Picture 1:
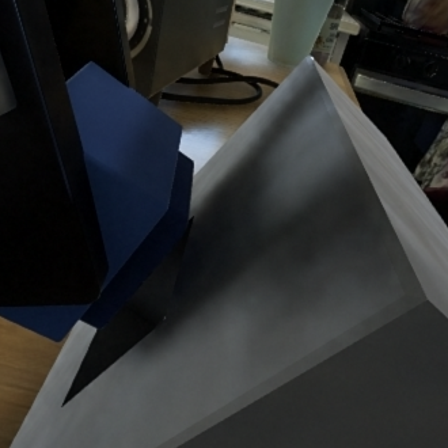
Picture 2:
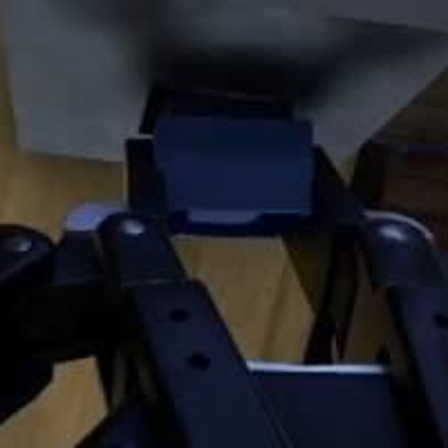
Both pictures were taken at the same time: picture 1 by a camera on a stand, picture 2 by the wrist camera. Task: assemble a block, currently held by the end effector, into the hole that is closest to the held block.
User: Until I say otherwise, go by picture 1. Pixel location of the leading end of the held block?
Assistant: (149, 241)

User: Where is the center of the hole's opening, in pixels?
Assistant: (131, 305)

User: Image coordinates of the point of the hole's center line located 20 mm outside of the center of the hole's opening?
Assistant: (44, 246)

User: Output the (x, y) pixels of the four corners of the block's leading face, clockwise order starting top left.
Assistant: (196, 156), (189, 231), (96, 337), (124, 247)

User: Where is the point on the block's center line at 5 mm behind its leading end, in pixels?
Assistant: (125, 226)

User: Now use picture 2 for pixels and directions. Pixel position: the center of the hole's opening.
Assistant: (210, 118)

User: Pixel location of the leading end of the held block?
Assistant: (223, 119)

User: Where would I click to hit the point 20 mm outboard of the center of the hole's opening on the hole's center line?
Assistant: (204, 196)

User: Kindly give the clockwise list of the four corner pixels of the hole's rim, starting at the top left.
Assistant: (151, 81), (296, 100), (260, 149), (137, 133)

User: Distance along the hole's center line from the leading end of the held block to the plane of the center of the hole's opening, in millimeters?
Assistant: 6.6 mm

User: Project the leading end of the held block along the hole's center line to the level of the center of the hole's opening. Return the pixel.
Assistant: (225, 92)

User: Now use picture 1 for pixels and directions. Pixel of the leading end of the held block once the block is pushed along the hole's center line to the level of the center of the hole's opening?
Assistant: (178, 262)

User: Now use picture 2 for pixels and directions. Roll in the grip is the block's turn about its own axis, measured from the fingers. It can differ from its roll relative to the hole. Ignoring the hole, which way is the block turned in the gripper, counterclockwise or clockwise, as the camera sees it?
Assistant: It's turned counterclockwise in the gripper.

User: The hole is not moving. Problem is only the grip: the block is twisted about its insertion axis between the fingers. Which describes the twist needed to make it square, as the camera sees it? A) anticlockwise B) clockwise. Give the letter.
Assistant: B

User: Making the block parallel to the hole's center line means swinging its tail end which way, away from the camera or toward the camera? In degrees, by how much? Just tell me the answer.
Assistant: toward, 4.1°

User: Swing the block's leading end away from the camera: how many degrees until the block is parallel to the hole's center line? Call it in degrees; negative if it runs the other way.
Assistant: +4.1

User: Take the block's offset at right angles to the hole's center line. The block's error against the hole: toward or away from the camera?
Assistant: Toward

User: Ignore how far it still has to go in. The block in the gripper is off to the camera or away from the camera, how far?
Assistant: To the camera, 15.0 mm.

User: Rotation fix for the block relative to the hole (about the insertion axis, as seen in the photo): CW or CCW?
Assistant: CW

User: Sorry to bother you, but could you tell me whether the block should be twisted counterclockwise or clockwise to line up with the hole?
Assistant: Clockwise

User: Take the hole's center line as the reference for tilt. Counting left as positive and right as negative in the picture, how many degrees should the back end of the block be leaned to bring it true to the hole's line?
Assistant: 4.4°
